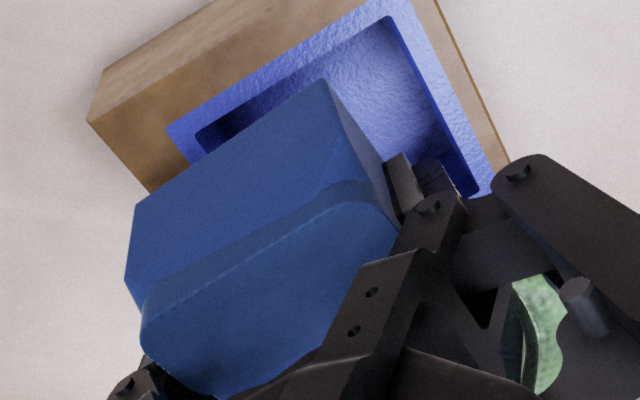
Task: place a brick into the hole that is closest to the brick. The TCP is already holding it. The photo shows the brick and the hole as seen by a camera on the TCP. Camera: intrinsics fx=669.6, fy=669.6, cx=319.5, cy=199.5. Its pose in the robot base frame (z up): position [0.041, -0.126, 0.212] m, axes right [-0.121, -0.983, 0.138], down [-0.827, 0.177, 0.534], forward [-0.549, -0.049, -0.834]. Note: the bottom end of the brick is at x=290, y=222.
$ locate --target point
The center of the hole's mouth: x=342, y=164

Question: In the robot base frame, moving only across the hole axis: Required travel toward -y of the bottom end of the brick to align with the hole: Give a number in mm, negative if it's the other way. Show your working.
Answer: Move to the right ≈ 18.9 mm, along [0.09, -1.00, 0.00]
Move further from the camera ≈ -6.2 mm, along [-1.00, -0.09, 0.00]
y: 18.9 × -1.0 + -6.2 × -0.09 = -18.3 mm
Answer: +18.3
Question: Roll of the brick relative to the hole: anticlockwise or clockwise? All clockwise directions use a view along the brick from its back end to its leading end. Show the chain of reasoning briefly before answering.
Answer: Across its leading end, its midline runs from x=201, y=277 to x=386, y=163
Matched to the hole, that would run from x=197, y=273 to x=389, y=168
So it's rolled about 4° anticlockwise
Answer: Anticlockwise
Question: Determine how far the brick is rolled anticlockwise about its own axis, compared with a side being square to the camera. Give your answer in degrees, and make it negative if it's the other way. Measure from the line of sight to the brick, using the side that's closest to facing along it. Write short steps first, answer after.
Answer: Across its leading end, its midline runs from x=201, y=277 to x=386, y=163
Square to the camera, that would run from x=180, y=243 to x=399, y=202
So it's rolled about 26° anticlockwise
Answer: +26
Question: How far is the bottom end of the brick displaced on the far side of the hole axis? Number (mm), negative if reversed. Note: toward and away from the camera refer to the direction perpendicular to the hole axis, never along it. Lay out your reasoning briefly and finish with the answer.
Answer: Leading end at x=290, y=222, hole at x=342, y=164
Gap along the axis ≈ 14.1 mm
Pushed straight in, it lands at x=286, y=196
Its miss has a component of 17.2 px further from the camera
Scale that way ≈ 2.79 px/mm
Offset = 17.2 / 2.79 = 6.2 mm
Answer: +6.2
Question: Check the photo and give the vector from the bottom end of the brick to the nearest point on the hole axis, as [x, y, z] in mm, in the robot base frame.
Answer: [7.8, -18.3, 0.0]
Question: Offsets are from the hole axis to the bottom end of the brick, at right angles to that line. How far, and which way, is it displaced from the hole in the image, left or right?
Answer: 18.9 mm left
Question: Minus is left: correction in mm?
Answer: 18.9 mm
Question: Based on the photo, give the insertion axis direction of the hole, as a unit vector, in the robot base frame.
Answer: [0.00, 0.00, -1.00]
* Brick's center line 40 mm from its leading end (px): x=308, y=318
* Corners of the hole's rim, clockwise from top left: x=186, y=134, x=390, y=13, x=481, y=191, x=304, y=284
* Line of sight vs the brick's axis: 36°
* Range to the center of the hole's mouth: 20.3 cm
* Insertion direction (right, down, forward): [-0.14, -0.53, 0.83]
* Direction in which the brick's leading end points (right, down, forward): [-0.14, -0.55, 0.82]
